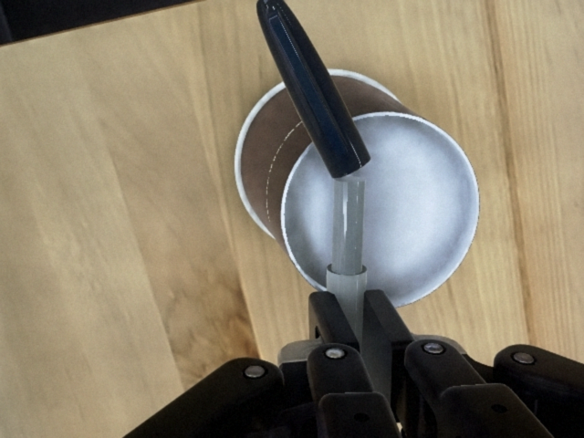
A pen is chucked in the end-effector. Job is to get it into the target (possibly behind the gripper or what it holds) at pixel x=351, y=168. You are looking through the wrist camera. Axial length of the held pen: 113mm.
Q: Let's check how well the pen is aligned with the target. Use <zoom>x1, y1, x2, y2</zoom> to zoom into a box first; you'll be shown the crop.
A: <zoom>300, 140, 440, 280</zoom>
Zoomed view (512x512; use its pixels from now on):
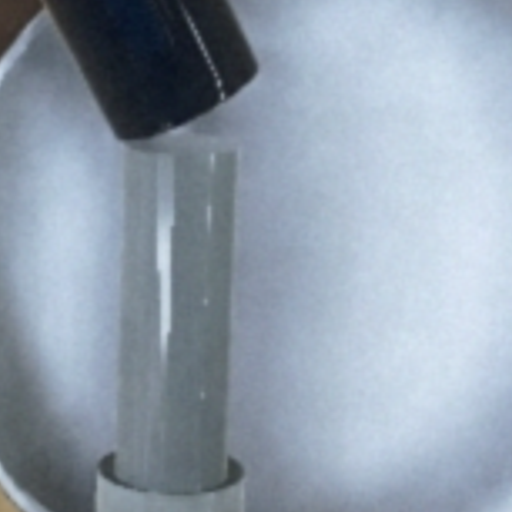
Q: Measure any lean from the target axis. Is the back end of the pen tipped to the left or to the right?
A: left
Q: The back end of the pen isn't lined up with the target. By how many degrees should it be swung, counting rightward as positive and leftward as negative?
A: +28°
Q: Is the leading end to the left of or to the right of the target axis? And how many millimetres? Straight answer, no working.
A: left, 2 mm
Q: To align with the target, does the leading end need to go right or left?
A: right
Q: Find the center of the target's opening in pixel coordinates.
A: (187, 103)
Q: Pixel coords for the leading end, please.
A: (181, 144)
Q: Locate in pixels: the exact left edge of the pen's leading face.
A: (122, 143)
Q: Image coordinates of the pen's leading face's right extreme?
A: (239, 144)
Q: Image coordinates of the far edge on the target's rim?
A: (180, 90)
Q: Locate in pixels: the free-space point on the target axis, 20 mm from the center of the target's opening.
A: (299, 322)
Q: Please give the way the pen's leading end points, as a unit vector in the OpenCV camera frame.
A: [0.01, -0.97, -0.25]
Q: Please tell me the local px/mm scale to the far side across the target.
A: 2.8
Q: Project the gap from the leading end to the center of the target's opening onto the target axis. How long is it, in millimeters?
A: 3 mm
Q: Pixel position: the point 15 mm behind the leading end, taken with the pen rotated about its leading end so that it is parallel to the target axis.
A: (265, 307)
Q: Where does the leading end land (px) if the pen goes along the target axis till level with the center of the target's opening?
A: (166, 114)
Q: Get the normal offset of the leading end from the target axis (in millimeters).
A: 2 mm
